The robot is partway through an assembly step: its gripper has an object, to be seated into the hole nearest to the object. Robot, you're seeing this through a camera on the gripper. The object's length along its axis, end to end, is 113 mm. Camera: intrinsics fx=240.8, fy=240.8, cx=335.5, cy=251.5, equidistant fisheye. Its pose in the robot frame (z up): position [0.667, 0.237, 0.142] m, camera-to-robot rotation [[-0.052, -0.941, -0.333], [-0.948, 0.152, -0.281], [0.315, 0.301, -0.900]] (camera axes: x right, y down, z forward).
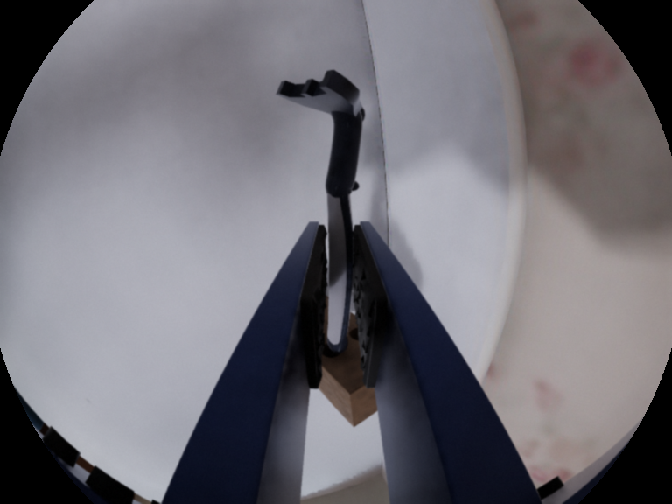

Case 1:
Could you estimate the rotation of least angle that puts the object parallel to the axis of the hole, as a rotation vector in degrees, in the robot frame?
[-1, 15, 1]
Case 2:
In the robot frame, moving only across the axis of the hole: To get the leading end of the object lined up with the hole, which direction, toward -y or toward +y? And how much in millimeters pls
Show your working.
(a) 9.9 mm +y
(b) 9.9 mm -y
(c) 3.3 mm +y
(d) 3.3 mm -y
Move to the right ≈ -3.5 mm, along [0.06, -0.98, 0.21]
Move away from the viewer ≈ 0.8 mm, along [0.01, -0.21, -0.98]
y: -3.5 × -0.98 + 0.8 × -0.21 = 3.3 mm
Answer: c
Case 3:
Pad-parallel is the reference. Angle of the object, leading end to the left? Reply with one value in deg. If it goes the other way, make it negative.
0
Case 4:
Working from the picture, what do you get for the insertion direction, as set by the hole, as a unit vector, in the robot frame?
[-1.00, -0.06, 0.00]
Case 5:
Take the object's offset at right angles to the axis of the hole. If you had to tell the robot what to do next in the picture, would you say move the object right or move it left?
I'd say move it left.
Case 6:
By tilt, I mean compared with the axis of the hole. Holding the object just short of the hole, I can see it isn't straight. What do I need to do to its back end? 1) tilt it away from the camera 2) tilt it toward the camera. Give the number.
1
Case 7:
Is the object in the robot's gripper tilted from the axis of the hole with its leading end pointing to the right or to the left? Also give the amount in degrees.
Left, 5 degrees
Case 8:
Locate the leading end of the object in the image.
(337, 347)
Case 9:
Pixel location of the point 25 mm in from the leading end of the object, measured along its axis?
(338, 316)
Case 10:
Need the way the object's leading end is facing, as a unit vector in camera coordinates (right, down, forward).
[-0.01, 0.82, 0.57]
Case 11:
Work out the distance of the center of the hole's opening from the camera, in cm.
12.6 cm
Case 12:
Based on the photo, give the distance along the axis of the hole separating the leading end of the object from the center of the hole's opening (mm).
1.8 mm
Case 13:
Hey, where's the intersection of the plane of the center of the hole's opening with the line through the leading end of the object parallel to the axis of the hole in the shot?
(337, 350)
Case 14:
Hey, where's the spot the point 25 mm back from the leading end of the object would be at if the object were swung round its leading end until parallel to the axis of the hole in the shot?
(331, 307)
